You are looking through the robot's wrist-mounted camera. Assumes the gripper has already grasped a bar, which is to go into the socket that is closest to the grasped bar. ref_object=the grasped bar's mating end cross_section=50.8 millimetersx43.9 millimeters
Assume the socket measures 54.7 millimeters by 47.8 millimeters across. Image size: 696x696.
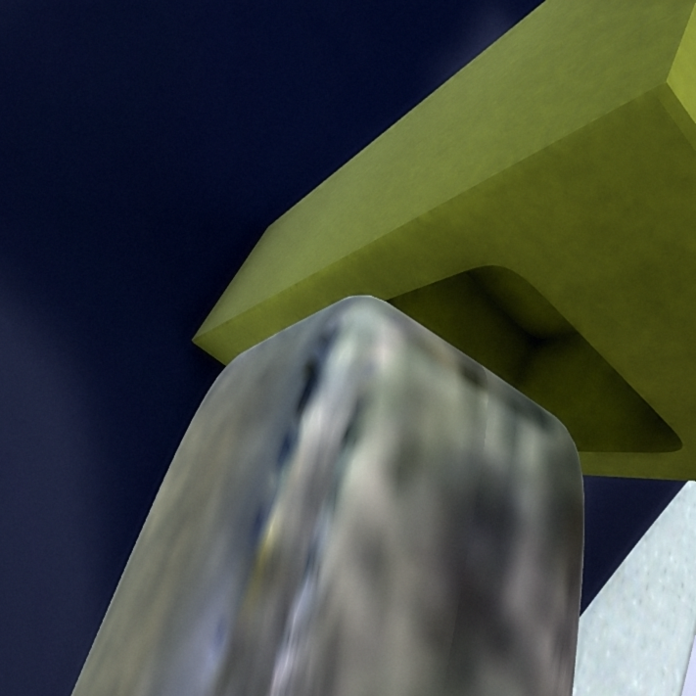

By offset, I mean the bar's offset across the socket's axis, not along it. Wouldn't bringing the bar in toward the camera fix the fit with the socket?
No
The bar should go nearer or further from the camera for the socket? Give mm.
Further, 17 mm.
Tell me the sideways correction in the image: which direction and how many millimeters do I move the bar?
Right, 16 mm
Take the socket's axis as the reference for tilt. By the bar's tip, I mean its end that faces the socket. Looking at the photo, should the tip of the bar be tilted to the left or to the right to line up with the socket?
To the right.
